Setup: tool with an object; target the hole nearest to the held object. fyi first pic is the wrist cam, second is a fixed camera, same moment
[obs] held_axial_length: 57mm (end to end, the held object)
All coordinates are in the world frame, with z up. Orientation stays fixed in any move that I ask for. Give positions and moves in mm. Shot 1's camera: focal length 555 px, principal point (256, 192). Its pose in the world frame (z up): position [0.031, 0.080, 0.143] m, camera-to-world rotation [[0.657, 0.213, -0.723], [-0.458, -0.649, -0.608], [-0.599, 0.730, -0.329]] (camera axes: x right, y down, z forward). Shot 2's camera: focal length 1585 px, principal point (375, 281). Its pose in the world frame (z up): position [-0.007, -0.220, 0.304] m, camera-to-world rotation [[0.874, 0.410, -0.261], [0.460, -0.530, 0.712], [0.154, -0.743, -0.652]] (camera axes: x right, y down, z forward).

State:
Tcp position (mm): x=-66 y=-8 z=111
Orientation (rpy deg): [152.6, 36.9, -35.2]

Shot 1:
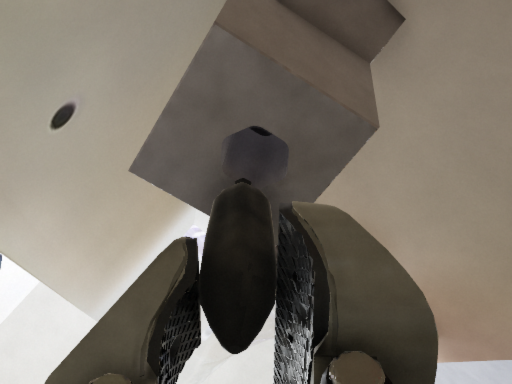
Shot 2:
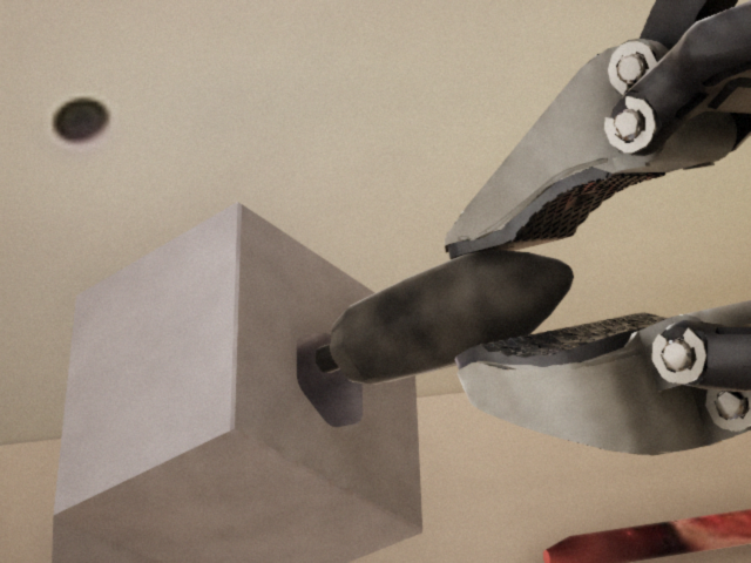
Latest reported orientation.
[152.6, 36.9, -35.2]
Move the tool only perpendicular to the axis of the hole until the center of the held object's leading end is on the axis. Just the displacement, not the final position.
x=4 y=4 z=-4
